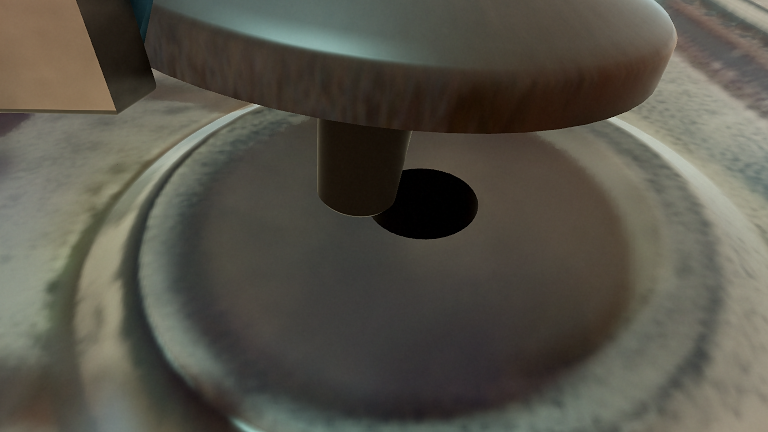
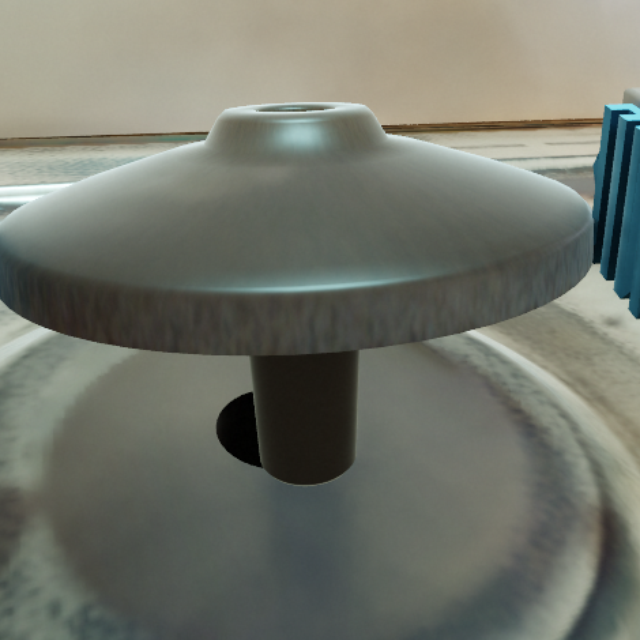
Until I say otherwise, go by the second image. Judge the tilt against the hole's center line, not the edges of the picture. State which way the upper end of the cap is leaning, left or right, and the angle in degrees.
Left, 7 degrees

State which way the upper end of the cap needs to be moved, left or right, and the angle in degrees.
Right, 7 degrees

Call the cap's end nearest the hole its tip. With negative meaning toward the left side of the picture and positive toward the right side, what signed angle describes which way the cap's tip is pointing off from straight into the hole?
+7°

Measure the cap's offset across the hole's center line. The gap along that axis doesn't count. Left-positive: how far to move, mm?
5.1 mm

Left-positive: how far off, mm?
-5.1 mm

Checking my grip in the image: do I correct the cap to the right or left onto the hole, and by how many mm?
Left, 5.1 mm

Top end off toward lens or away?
away

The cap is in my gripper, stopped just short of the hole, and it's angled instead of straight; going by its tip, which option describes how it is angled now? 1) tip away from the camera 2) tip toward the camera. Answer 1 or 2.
2

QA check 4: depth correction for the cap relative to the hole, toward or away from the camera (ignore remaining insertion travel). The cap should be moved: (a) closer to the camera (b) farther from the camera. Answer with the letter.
b

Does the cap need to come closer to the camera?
No.

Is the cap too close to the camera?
Yes.
